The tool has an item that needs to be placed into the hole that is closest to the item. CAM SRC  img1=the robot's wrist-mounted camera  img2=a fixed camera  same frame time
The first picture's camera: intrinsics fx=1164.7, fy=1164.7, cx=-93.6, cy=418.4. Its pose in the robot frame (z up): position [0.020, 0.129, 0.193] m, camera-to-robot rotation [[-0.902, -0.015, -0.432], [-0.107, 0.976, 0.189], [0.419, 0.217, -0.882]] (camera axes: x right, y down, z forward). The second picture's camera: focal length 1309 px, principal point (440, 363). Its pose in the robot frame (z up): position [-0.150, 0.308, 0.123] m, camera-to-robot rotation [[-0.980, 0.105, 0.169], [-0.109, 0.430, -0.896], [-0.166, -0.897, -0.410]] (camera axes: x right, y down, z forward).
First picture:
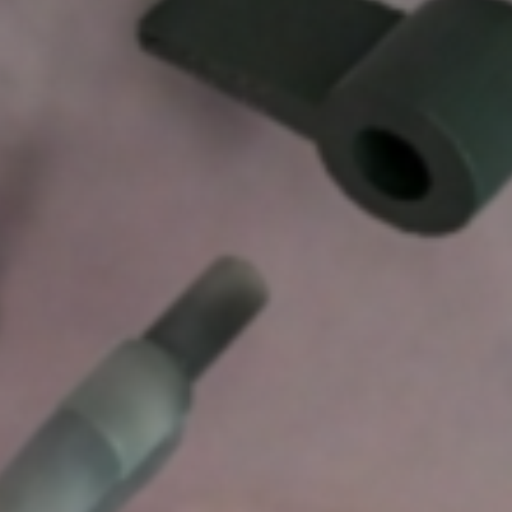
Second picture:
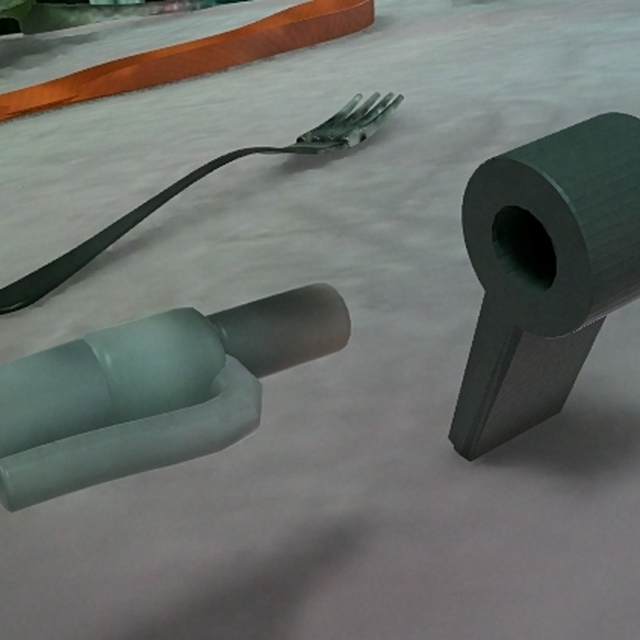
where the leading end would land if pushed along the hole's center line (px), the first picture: (381, 138)
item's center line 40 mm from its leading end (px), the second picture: (82, 402)
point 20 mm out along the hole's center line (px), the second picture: (424, 294)
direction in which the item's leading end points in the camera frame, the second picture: [0.77, -0.31, 0.56]

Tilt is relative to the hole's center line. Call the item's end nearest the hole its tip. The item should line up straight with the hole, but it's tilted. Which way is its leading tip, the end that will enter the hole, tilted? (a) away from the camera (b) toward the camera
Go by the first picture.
a

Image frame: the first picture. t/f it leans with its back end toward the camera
true
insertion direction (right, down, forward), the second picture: [0.77, -0.38, 0.52]
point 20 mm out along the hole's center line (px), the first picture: (308, 247)

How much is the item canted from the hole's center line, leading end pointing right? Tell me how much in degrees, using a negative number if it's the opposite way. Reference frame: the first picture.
-3

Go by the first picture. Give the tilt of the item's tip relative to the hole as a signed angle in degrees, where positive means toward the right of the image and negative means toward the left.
-3°
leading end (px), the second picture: (335, 314)
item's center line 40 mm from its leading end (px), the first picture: (77, 464)
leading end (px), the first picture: (243, 276)

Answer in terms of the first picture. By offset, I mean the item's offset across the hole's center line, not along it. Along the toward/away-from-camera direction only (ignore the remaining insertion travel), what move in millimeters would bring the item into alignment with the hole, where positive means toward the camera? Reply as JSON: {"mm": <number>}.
{"mm": -3}

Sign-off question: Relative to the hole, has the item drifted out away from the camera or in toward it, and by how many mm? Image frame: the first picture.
In toward the camera, 3 mm
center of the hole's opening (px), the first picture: (390, 165)
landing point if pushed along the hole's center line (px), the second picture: (500, 240)
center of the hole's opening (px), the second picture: (523, 249)
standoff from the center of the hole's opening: 33 mm

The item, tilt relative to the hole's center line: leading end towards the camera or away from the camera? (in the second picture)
away

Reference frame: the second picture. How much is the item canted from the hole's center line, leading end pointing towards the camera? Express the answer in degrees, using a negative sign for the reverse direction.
-2
